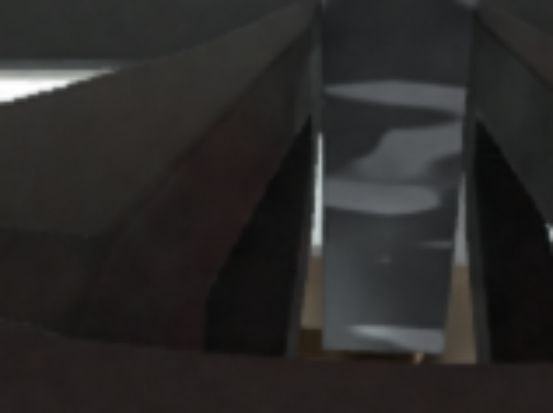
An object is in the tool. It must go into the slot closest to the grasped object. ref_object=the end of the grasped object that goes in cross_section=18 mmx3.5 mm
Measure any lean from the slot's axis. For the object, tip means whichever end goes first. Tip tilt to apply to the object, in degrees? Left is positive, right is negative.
+4.6°
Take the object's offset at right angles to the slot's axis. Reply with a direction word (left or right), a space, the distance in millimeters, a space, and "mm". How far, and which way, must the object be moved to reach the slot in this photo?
left 4.2 mm
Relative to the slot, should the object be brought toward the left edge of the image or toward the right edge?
It should be brought toward the left edge.
